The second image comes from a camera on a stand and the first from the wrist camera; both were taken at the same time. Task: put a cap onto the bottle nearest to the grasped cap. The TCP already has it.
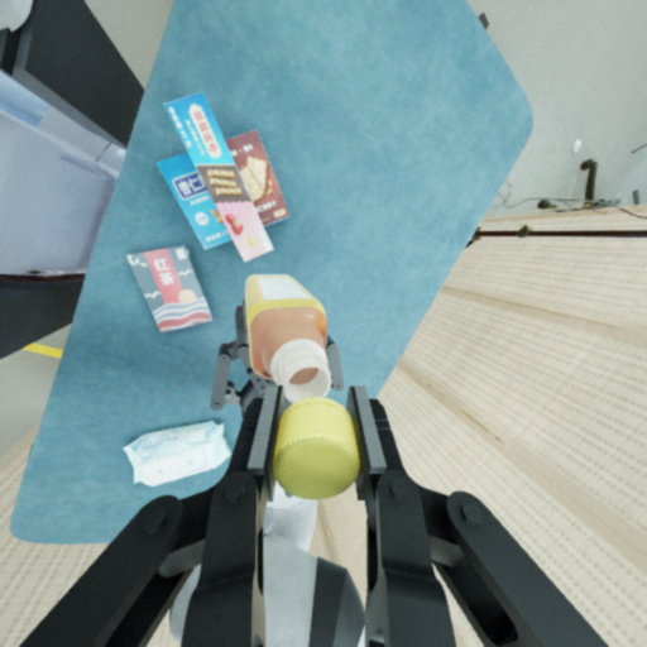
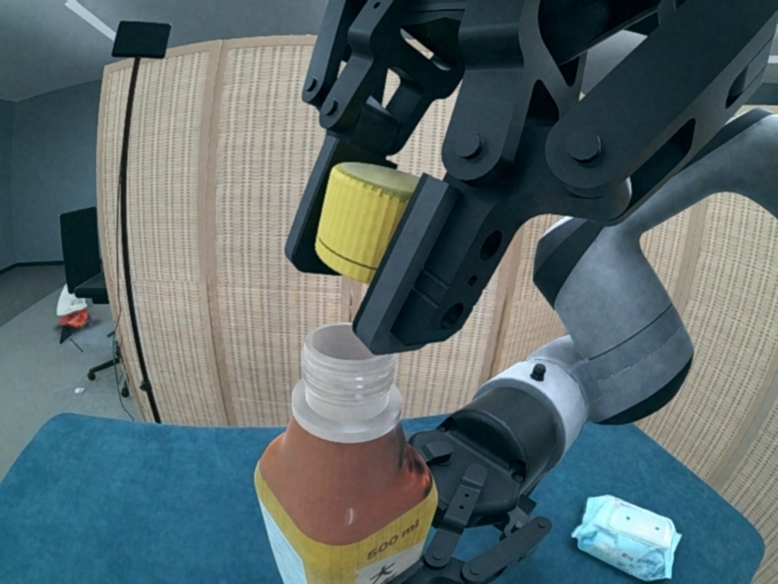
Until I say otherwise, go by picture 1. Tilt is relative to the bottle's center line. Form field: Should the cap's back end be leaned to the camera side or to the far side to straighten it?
The back end should be leaned 5° to the far side.

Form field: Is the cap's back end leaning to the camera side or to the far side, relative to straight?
The back end leans 5° to the camera side.

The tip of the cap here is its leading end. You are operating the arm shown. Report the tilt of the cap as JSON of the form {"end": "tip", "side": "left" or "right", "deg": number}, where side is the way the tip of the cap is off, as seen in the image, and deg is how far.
{"end": "tip", "side": "right", "deg": 14}

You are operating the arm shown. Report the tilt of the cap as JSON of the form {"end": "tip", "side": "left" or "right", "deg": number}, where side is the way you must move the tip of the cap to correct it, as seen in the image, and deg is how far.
{"end": "tip", "side": "left", "deg": 14}

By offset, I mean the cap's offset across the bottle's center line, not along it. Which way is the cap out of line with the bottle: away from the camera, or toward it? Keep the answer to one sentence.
It is out of line away from the camera.

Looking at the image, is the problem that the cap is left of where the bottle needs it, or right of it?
It's left of it.
